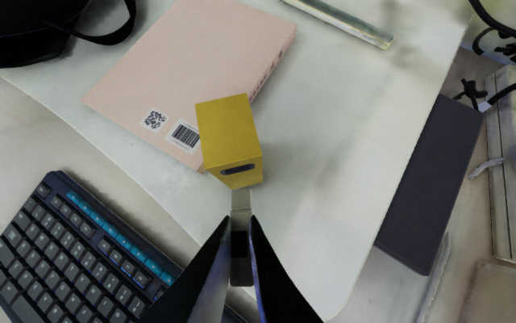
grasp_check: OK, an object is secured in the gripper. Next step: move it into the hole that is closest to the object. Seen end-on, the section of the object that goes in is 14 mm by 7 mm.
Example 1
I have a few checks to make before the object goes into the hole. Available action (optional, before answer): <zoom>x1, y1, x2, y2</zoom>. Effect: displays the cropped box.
<zoom>130, 110, 300, 280</zoom>
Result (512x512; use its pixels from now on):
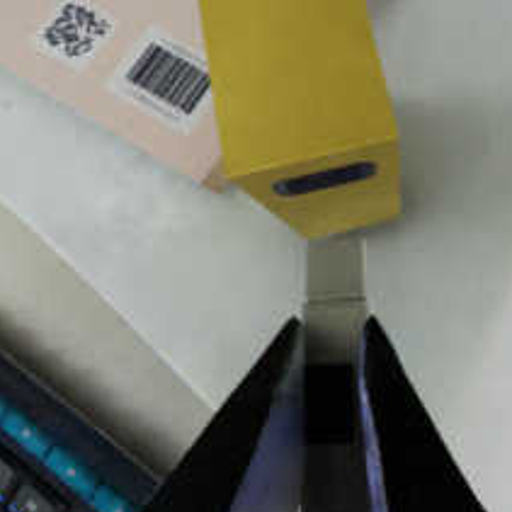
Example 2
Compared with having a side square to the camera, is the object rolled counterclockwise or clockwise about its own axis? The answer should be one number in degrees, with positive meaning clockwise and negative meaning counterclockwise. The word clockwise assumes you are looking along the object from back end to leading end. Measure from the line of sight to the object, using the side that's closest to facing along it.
-14.1
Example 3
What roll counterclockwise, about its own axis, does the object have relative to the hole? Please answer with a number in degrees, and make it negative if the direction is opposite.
7.2
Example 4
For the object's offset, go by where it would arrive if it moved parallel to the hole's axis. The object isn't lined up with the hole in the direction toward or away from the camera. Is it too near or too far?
Too far
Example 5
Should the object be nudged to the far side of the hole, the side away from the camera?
No
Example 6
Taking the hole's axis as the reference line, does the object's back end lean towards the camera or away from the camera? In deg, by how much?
1.6 degrees towards
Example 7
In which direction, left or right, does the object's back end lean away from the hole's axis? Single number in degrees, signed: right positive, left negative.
-10.9
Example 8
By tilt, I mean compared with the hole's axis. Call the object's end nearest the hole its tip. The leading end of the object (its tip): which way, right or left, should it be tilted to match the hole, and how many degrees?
Left, 10.9°
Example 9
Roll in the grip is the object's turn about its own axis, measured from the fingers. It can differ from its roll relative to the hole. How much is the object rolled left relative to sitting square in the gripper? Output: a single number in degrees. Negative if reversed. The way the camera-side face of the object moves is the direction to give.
8.4
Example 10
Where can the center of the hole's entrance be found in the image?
[326, 179]
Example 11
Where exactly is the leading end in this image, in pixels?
[336, 240]
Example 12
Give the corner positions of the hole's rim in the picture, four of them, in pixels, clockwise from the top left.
[272, 183], [370, 160], [373, 176], [286, 197]
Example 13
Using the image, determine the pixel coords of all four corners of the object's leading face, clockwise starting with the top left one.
[305, 240], [361, 236], [366, 240], [312, 244]
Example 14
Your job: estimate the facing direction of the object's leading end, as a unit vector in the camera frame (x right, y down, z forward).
[-0.04, -0.94, 0.33]
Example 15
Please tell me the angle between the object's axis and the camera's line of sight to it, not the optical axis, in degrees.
79.7
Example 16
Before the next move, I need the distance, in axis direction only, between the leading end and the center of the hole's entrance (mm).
12.1
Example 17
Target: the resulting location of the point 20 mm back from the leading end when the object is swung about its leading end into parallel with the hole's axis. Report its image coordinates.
[356, 337]
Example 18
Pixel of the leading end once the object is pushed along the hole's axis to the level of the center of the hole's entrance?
[325, 186]
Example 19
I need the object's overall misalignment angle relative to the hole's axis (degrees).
11.0
